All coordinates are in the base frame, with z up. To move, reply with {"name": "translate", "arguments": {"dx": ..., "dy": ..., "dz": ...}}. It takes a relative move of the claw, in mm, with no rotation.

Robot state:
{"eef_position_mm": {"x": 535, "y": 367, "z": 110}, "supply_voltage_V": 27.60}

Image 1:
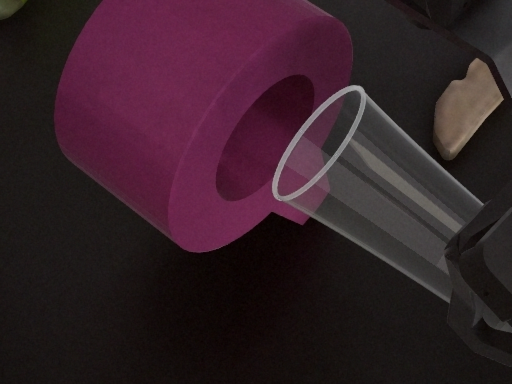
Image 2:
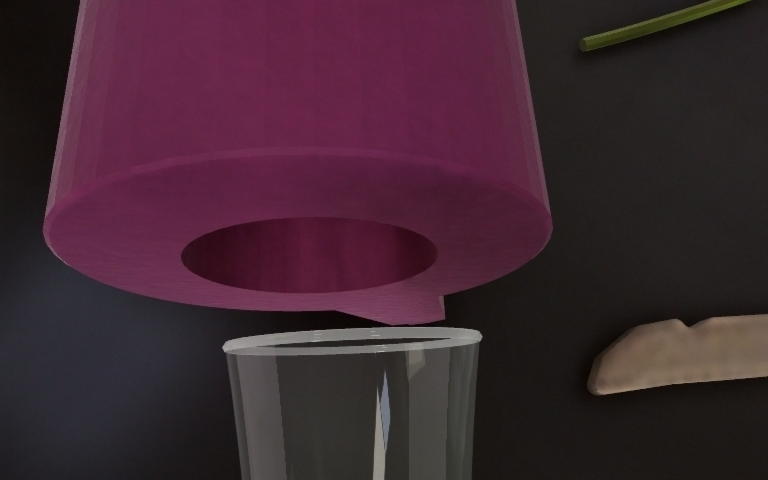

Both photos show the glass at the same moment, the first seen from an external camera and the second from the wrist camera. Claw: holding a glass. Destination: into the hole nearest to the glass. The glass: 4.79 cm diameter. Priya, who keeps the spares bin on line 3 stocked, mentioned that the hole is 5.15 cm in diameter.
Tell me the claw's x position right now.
535
